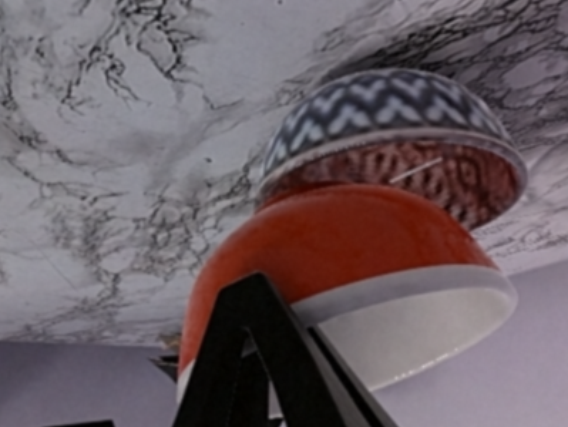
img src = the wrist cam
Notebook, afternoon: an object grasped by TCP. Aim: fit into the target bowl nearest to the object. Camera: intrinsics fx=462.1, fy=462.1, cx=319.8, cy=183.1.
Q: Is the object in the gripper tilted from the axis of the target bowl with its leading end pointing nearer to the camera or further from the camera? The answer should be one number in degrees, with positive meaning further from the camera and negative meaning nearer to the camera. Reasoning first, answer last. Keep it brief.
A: If it were straight, the object would be seen about 67° from end-on
It's seen about 60° from end-on
Its back end leans 67 - 60 = 7° nearer to the camera, so its leading end points further from the camera
=> +7
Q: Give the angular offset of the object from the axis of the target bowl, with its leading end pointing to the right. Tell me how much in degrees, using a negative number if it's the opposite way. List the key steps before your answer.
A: Leading end at [309, 219]
50 mm back along its center line: [346, 335]
If it were straight, that would be at [317, 345]
The difference has a component of 30.7 px to the right
At about 2.77 px/mm, that's 30.7 / 2.77 = 11.1 mm
Its back end leans asin(11.1 / 50) = 13° that way, so its leading end points to the left
=> -13
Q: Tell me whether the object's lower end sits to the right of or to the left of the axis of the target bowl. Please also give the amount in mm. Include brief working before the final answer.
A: Leading end at [309, 219], target bowl at [387, 210]
Gap along the axis ≈ 7.2 mm
Pushed straight in, it lands at [308, 203]
Its miss has a component of 78.1 px to the left
Scale that way ≈ 2.3 px/mm
Offset = 78.1 / 2.3 = 34.0 mm
=> left, 34.0 mm
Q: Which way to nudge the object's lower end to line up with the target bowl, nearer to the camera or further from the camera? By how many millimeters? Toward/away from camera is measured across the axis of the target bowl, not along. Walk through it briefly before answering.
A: Leading end at [309, 219], target bowl at [387, 210]
Gap along the axis ≈ 7.2 mm
Pushed straight in, it lands at [308, 203]
Its miss has a component of 15.0 px nearer to the camera
Scale that way ≈ 0.93 px/mm
Offset = 15.0 / 0.93 = 16.1 mm
=> further, 16.1 mm
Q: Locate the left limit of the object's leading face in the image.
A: [247, 238]
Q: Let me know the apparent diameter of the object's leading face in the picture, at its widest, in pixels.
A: 130 px
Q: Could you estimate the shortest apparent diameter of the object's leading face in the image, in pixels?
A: 65 px
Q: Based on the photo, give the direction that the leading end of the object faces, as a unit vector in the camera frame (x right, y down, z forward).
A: [-0.27, -0.79, 0.56]
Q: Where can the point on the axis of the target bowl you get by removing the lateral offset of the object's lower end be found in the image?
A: [390, 225]
